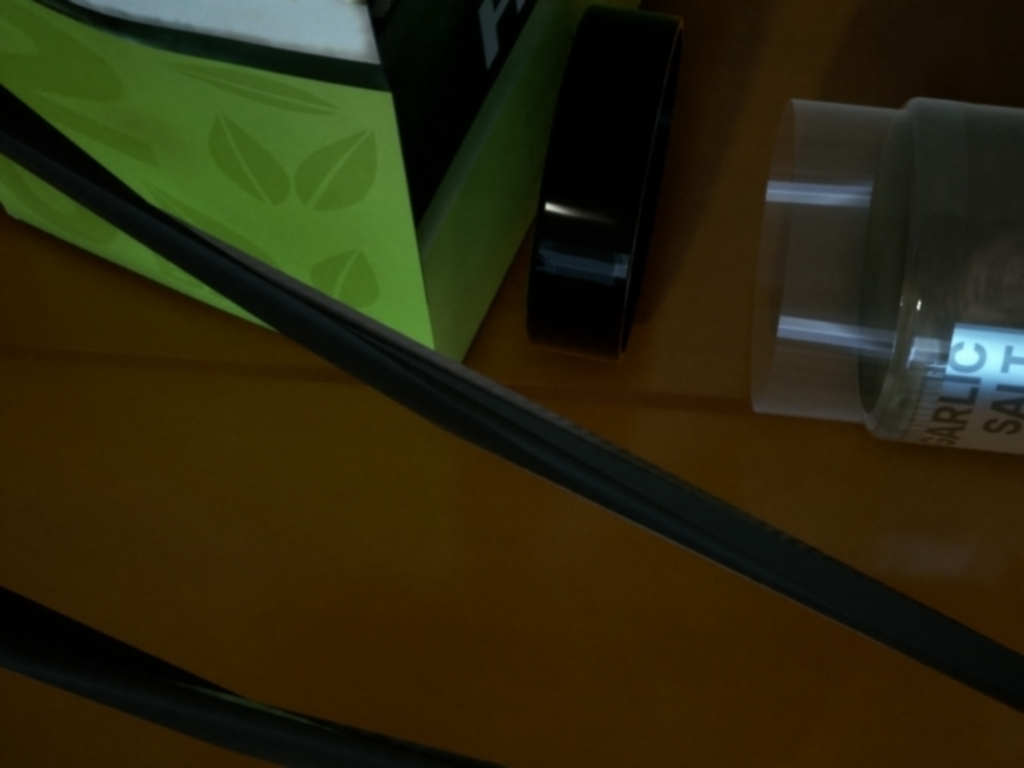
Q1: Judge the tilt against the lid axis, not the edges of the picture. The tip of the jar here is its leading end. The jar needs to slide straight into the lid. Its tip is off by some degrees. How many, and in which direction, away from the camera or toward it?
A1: 4.6 degrees, toward the camera.
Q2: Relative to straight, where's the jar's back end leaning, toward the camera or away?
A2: It's leaning away from the camera.
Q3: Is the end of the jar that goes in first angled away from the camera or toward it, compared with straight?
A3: toward
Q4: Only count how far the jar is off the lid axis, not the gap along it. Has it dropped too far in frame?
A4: Yes
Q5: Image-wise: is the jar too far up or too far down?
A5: Too far down
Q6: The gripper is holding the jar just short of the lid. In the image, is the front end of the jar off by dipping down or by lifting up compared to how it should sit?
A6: down
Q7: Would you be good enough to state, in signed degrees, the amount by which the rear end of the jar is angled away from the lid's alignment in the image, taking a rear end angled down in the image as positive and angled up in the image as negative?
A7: -4.3°
